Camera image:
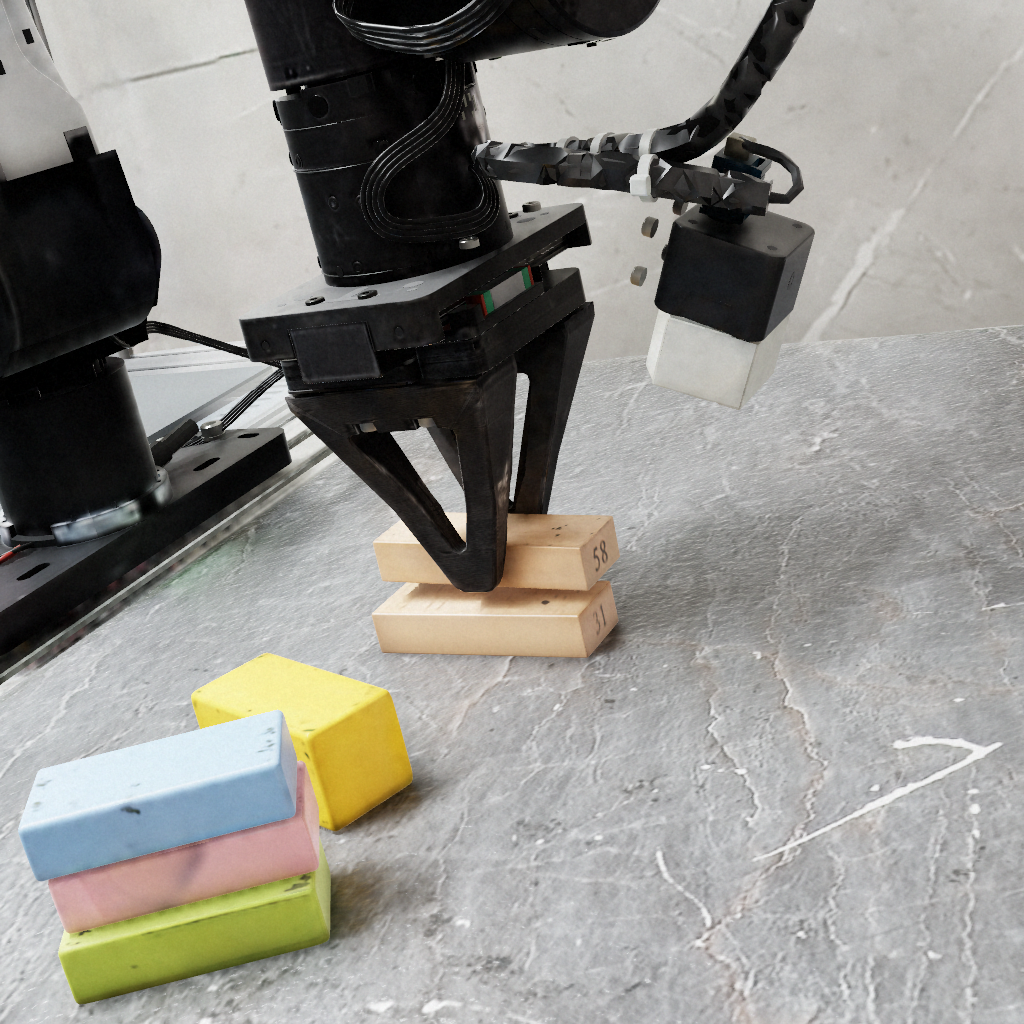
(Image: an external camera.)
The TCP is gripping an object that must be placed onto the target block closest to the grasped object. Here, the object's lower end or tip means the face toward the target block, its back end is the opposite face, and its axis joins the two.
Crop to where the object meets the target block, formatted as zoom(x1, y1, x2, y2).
zoom(270, 390, 780, 900)
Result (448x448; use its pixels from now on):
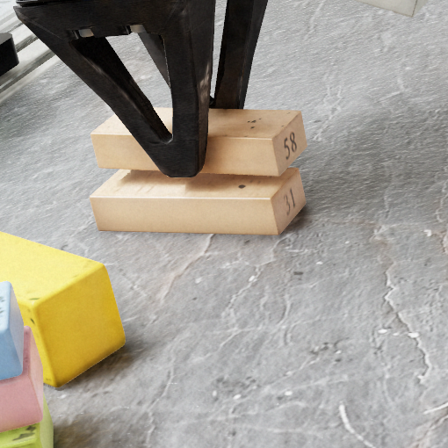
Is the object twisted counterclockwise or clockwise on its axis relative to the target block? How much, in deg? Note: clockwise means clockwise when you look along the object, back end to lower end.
Clockwise, 1°
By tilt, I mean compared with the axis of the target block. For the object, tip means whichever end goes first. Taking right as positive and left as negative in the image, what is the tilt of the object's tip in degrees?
-2°
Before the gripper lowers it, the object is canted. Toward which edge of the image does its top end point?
Right
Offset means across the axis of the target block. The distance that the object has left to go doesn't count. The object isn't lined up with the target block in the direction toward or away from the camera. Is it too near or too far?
Too far
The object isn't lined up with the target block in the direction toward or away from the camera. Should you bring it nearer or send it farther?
Nearer
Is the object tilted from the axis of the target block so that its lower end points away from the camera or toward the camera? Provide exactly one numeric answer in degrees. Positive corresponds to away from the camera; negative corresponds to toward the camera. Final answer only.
1
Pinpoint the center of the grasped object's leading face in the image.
(201,158)
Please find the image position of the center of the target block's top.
(191,181)
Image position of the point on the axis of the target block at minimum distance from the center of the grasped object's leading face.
(187,166)
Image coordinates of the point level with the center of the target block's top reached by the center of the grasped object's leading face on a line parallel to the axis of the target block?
(205,173)
